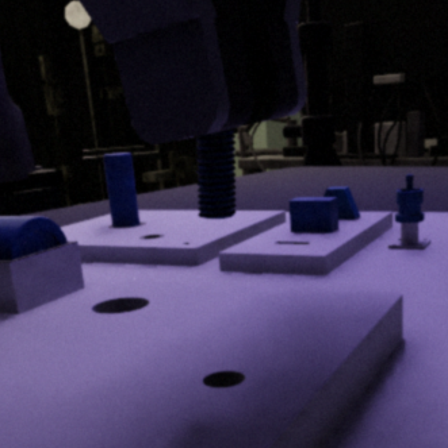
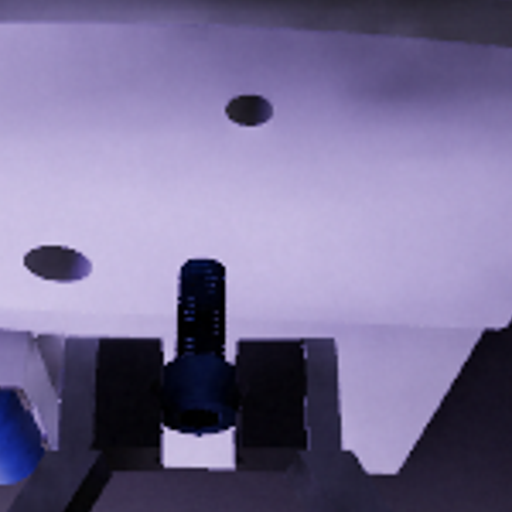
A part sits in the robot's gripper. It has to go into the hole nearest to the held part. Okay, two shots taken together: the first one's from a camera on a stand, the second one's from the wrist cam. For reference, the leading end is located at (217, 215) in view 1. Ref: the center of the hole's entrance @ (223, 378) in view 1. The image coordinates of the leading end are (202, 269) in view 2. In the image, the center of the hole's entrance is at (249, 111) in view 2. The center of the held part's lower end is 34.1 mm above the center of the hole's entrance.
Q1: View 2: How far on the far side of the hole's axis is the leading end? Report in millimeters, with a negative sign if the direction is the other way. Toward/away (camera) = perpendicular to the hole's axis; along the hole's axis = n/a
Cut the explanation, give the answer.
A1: 2

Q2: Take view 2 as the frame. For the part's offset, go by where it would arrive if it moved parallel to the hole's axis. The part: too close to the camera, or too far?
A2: Too far

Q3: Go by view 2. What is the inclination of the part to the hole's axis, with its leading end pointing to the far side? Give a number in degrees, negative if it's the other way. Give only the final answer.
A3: 5.1

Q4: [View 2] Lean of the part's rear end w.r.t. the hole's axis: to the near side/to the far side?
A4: Near side

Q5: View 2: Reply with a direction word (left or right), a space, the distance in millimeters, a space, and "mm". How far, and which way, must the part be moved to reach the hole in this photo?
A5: right 7 mm

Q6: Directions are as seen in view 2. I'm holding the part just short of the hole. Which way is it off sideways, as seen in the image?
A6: Left.
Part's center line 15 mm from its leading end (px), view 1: (215, 141)
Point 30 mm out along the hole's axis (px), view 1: (211, 241)
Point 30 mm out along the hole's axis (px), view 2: (245, 244)
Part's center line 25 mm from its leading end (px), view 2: (199, 401)
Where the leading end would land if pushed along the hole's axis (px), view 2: (212, 116)
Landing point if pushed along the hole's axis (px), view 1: (229, 366)

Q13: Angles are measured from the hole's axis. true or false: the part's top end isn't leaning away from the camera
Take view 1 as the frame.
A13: true
